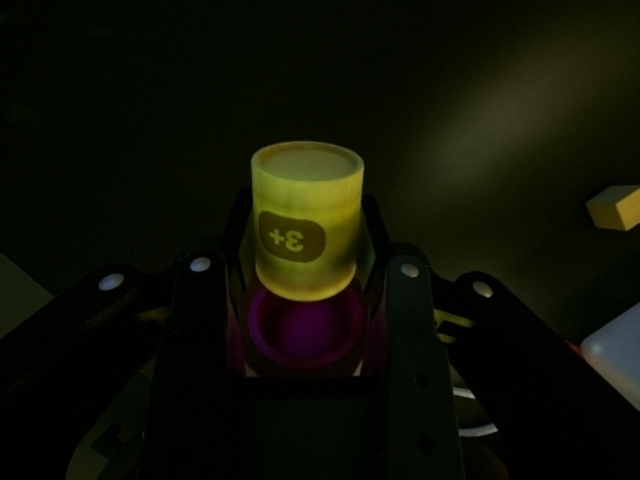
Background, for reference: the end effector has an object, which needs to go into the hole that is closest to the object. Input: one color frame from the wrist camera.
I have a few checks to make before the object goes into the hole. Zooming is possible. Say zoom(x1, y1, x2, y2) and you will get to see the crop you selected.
zoom(130, 130, 450, 450)
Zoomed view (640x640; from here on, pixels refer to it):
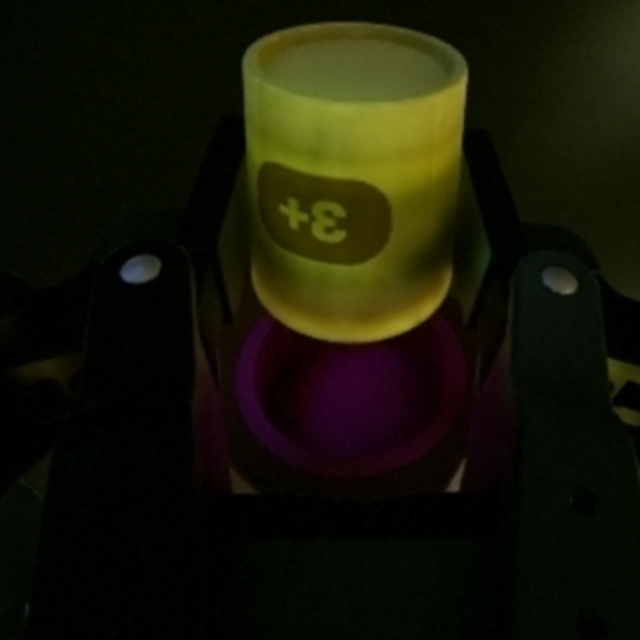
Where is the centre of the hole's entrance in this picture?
(352, 360)
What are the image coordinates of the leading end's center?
(352, 260)
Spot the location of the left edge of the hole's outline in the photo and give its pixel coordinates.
(254, 362)
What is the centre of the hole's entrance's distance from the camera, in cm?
12.7 cm
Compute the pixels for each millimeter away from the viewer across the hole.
3.2
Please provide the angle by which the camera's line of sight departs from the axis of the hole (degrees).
37°
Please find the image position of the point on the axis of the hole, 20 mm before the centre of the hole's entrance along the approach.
(352, 307)
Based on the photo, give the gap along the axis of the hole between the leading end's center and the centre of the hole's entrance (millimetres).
27.9 mm
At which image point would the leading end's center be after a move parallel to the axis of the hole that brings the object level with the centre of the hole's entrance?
(353, 337)
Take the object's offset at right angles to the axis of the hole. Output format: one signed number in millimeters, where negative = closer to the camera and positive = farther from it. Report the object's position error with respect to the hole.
7.5
